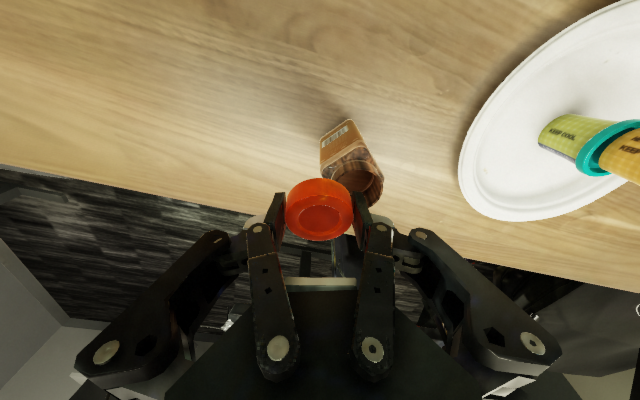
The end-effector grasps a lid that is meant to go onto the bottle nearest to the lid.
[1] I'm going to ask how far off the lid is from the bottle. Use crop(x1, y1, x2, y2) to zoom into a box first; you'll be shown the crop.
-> crop(220, 90, 400, 270)
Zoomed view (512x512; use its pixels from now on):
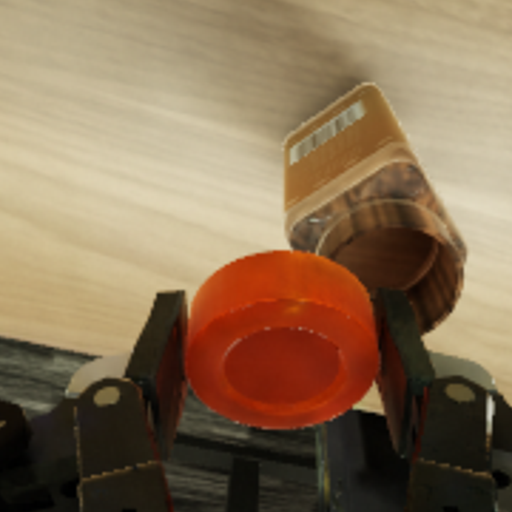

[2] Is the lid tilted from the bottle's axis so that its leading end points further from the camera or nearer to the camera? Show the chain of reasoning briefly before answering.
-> If it were straight, the lid would be seen about 36° from end-on
It's seen about 44° from end-on
Its rear end leans 44 - 36 = 8° further from the camera, so its leading end points nearer to the camera
So: Nearer
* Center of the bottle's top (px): (390, 288)
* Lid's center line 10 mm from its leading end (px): (282, 352)
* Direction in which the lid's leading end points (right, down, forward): [-0.03, -0.68, 0.73]
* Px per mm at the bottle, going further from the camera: 3.3
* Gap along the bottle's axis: 10.4 mm
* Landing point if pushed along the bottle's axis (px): (281, 299)
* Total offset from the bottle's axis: 28.0 mm
